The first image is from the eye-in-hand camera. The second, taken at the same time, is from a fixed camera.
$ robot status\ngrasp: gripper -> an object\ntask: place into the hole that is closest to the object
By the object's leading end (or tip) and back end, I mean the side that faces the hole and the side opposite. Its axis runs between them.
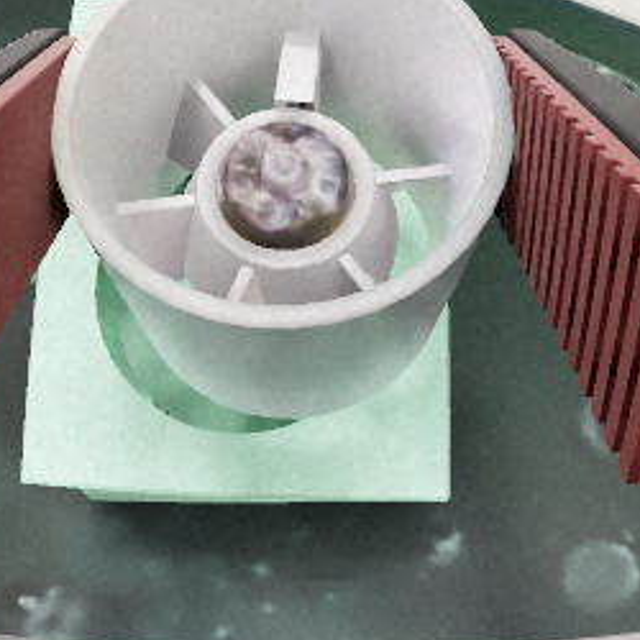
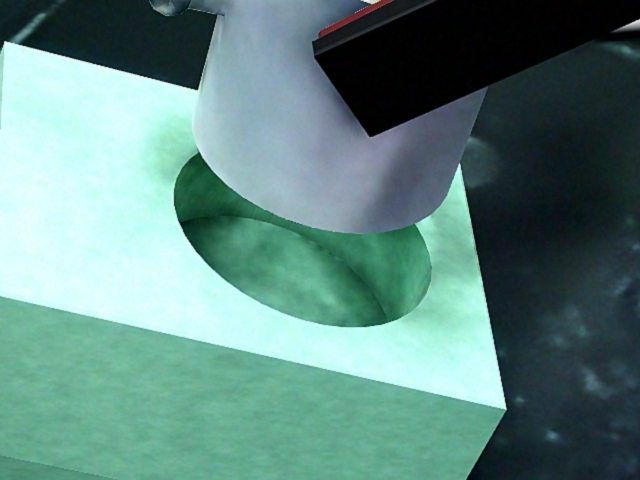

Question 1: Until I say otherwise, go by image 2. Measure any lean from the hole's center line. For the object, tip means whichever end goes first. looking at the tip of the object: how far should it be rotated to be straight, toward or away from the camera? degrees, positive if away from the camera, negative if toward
-2°
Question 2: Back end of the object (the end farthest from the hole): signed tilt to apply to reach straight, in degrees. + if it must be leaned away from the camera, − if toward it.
2°
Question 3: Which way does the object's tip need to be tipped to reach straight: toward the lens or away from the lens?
Toward the lens, by 2°.
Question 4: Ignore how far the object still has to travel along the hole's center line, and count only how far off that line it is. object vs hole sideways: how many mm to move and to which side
4.0 mm, right
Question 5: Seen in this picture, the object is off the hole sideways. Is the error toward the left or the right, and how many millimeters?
Toward the left, 4.0 mm
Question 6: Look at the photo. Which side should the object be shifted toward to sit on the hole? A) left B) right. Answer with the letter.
B
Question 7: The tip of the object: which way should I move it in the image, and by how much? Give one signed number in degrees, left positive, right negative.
6°
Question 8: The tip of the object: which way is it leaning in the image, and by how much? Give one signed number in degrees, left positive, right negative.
-6°
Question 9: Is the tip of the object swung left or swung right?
It's swung right.
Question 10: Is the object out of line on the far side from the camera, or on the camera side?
On the far side from the camera, 9.0 mm.
